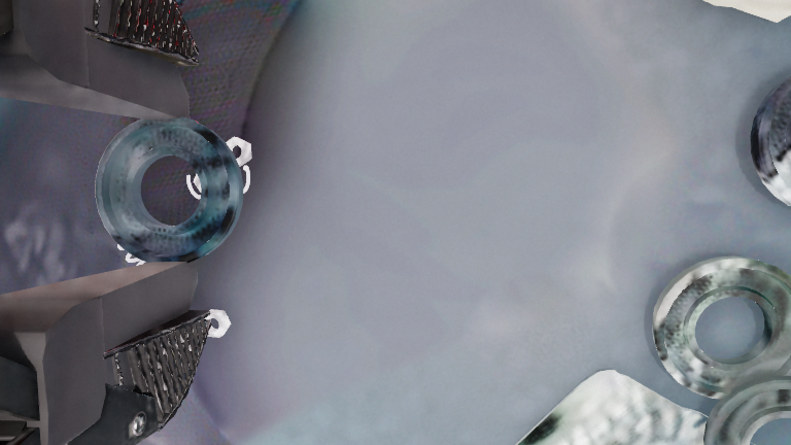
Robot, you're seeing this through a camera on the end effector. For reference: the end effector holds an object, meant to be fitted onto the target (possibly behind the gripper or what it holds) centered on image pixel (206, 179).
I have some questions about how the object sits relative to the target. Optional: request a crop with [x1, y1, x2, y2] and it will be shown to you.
[70, 40, 300, 270]
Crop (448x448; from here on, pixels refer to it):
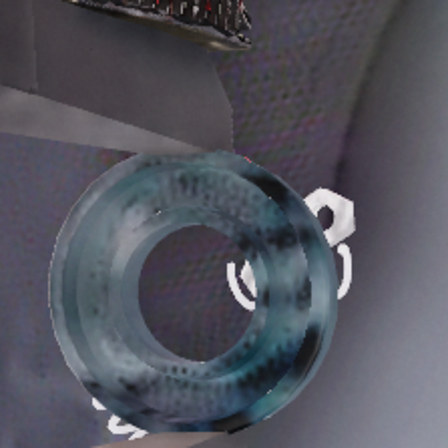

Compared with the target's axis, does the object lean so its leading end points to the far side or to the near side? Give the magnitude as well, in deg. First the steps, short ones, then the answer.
Leading end at (202, 293)
10 mm back along its center line: (172, 293)
If it were straight, that would be at (171, 294)
The difference has a component of 0.9 px to the near side
At about 5.97 px/mm, that's 0.9 / 5.97 = 0.2 mm
Its tail end leans asin(0.2 / 10) = 1° that way, so its leading end points to the far side
So: far side, 1°

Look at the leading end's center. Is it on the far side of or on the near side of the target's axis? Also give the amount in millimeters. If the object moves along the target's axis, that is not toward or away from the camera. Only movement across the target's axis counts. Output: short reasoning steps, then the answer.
Leading end at (202, 293), target at (267, 272)
Gap along the axis ≈ 6.0 mm
Pushed straight on, it lands at (220, 292)
Its miss has a component of 47.8 px to the far side
Scale that way ≈ 5.54 px/mm
Offset = 47.8 / 5.54 = 8.6 mm
So: far side, 8.6 mm
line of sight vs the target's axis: 25°
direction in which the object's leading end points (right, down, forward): [0.10, -0.05, 0.99]
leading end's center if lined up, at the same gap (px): (251, 272)
